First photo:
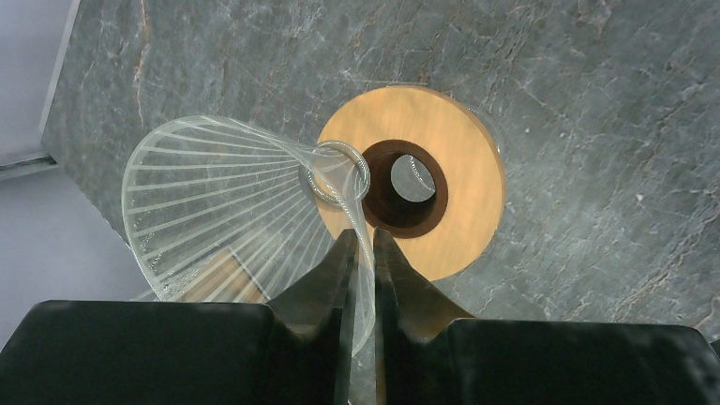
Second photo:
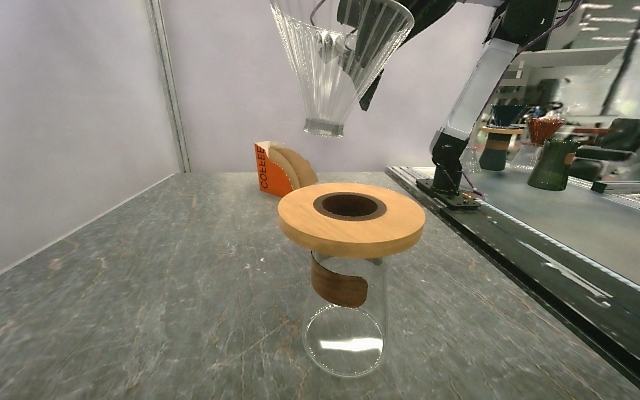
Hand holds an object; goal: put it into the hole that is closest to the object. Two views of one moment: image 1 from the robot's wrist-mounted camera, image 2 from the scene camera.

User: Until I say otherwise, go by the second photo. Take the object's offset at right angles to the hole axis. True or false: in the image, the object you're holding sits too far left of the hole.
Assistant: True
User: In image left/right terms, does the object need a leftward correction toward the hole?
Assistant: No
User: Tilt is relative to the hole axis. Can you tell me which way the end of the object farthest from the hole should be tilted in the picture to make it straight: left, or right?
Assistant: Left
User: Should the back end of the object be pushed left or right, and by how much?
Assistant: Left, 7.8°
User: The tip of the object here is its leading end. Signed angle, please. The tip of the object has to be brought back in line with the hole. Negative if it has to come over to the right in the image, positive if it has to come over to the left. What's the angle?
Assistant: -7.8°
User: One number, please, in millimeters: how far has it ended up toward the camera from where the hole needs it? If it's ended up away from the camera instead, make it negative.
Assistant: -9.9 mm
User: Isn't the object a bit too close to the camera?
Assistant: No
